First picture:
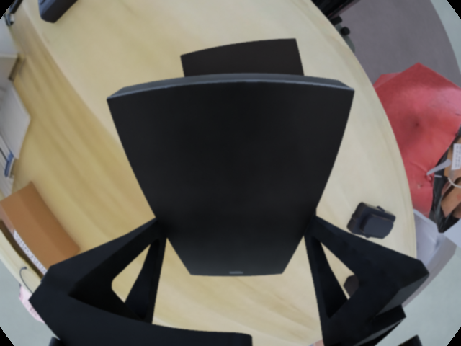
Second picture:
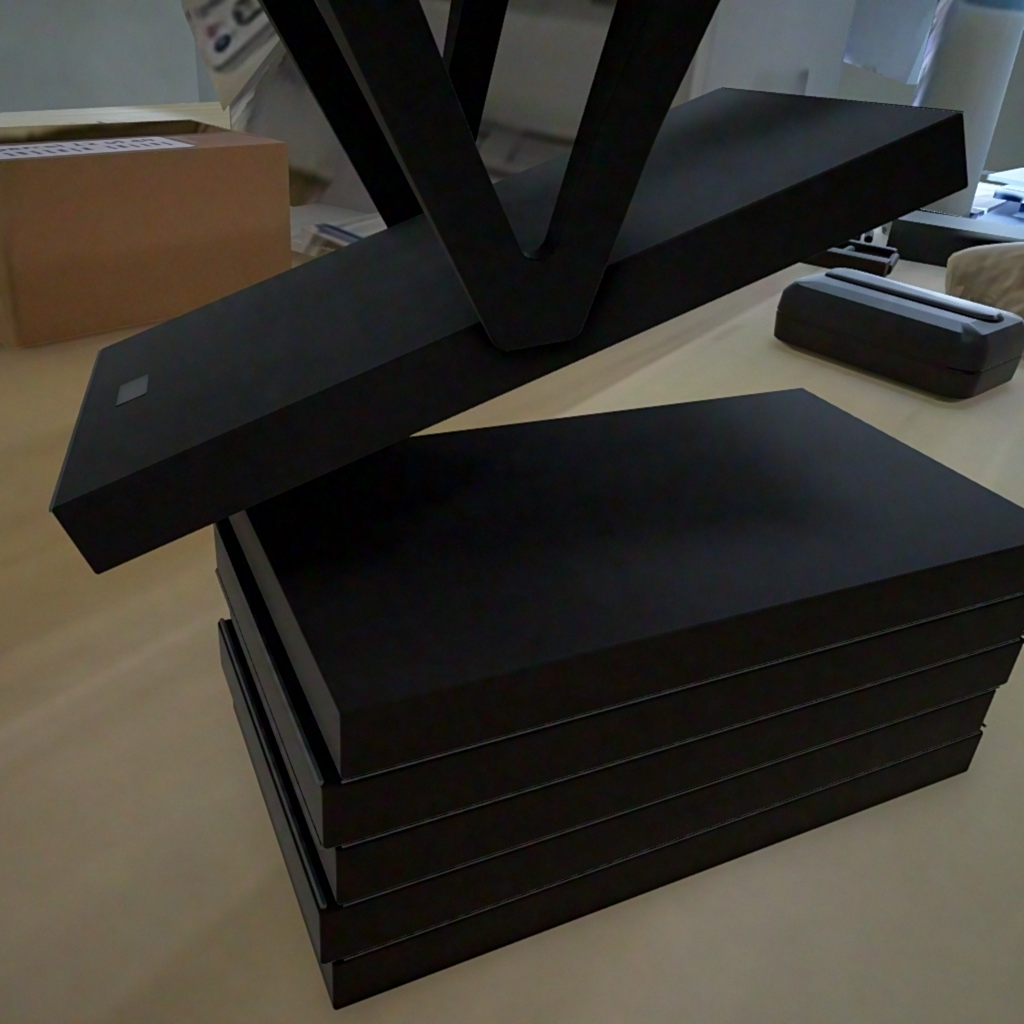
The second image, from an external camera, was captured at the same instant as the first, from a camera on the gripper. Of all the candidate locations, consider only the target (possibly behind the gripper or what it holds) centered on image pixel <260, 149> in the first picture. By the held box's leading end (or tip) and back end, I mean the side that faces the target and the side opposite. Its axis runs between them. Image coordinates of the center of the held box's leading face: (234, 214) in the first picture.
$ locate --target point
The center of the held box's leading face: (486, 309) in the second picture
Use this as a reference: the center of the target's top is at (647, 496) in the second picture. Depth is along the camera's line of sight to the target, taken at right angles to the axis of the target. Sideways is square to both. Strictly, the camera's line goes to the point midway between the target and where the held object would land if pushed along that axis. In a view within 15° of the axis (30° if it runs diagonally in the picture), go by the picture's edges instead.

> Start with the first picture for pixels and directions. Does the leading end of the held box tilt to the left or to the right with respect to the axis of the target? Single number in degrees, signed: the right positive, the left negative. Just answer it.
10
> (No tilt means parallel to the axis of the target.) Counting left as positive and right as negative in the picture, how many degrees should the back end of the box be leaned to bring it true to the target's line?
-10°
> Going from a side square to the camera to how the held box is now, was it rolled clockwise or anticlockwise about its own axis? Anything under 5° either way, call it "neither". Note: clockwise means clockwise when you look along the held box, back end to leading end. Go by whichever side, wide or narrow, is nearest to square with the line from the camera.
neither
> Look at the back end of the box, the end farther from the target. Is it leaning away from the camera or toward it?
Away
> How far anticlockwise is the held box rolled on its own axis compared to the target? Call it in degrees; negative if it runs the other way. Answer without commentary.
-9
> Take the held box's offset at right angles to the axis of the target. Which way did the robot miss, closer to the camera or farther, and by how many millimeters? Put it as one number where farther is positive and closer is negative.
+23.6 mm
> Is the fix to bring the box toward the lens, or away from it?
Toward the lens, 23.6 mm.
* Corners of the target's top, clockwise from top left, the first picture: (179, 54), (296, 37), (316, 226), (225, 246)
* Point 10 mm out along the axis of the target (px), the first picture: (263, 152)
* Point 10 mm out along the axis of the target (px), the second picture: (654, 454)
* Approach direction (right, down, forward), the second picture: [-0.08, 0.87, 0.48]
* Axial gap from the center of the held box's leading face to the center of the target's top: 35.0 mm
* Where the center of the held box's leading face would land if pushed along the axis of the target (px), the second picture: (476, 459)
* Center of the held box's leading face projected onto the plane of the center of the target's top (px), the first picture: (232, 191)
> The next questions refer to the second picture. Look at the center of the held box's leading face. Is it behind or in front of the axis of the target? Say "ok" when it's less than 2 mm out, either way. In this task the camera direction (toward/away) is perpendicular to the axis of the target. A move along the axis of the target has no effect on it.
Behind
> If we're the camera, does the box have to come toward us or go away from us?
toward us
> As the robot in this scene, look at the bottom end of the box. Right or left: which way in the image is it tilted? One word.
right
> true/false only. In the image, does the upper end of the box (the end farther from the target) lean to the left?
true
